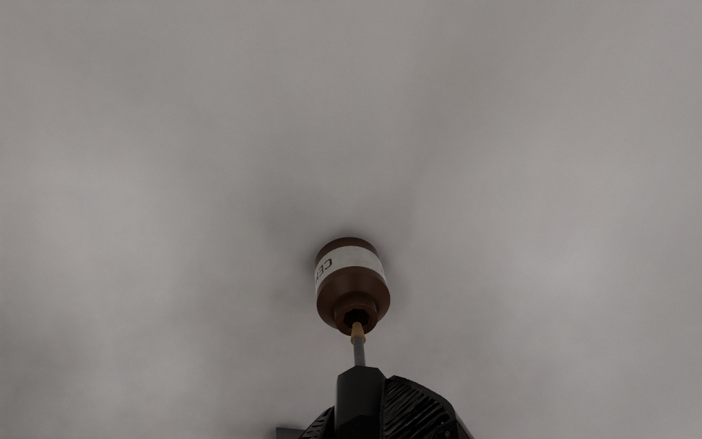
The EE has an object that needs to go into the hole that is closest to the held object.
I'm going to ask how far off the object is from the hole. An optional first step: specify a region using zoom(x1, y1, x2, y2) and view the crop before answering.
zoom(290, 290, 390, 390)
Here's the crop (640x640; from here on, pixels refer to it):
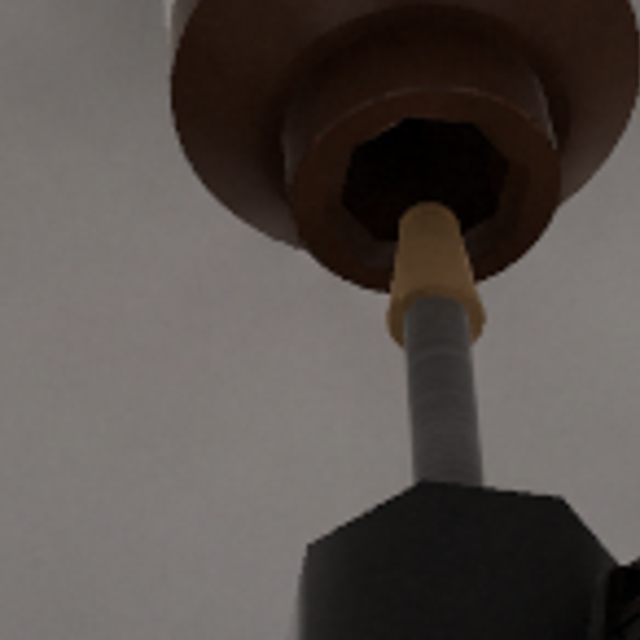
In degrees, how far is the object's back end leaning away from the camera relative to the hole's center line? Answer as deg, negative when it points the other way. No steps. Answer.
-6.0
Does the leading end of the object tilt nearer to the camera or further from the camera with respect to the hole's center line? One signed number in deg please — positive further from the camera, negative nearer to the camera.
6.0
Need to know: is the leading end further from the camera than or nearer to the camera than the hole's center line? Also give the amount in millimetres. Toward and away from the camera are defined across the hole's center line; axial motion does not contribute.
0.4 mm nearer
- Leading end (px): (427, 214)
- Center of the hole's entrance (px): (426, 195)
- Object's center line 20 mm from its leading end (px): (440, 380)
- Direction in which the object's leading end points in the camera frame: [-0.04, -0.40, 0.91]
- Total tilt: 6.7°
